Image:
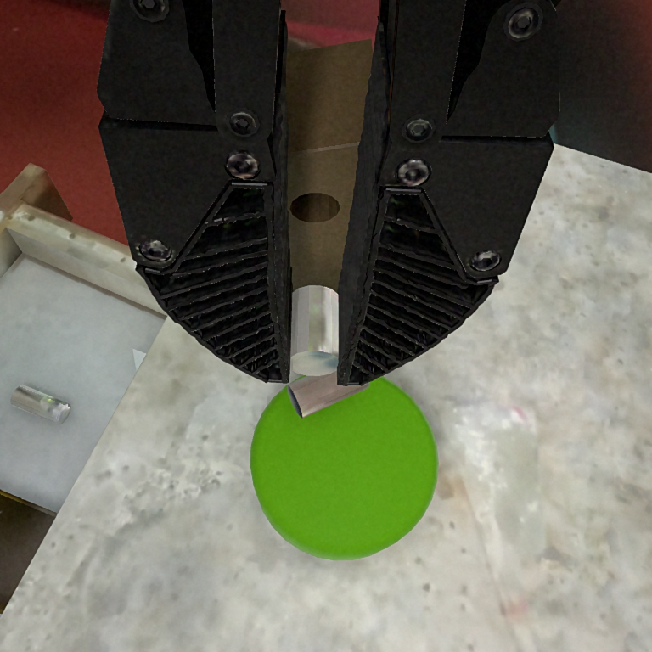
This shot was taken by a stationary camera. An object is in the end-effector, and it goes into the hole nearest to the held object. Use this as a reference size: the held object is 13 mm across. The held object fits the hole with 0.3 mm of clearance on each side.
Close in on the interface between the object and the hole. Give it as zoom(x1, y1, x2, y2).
zoom(180, 130, 450, 400)
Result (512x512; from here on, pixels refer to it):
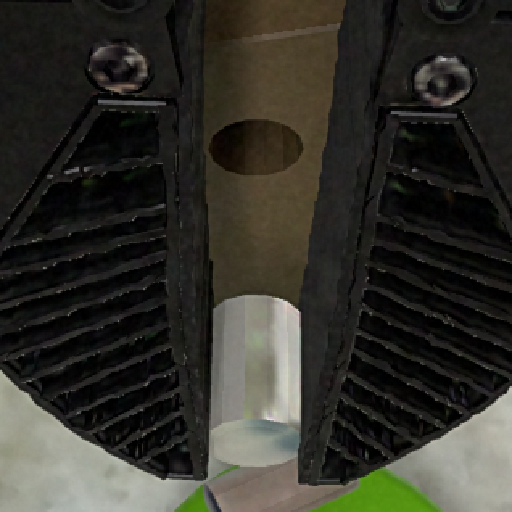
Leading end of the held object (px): [255, 320]
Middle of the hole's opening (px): [256, 148]
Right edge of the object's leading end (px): [303, 320]
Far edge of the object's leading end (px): [255, 346]
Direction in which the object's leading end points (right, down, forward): [0.00, -0.85, 0.53]
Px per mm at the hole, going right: 7.0
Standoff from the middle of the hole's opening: 26.4 mm
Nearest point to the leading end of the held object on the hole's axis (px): [260, 311]
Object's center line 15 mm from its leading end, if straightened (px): [257, 423]
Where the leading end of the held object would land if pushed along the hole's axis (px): [251, 159]

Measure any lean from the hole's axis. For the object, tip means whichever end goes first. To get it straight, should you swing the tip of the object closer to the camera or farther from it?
closer

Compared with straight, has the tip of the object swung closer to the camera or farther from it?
farther

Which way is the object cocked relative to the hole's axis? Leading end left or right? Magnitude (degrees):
Right, 1 deg

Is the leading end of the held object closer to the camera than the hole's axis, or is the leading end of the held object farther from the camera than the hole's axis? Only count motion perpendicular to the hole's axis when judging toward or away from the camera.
Farther

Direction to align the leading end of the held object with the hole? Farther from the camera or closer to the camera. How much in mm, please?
Closer, 2.5 mm

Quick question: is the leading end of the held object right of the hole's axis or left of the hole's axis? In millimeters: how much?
Left, 0.7 mm

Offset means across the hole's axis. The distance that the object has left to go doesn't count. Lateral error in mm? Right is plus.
-0.7 mm
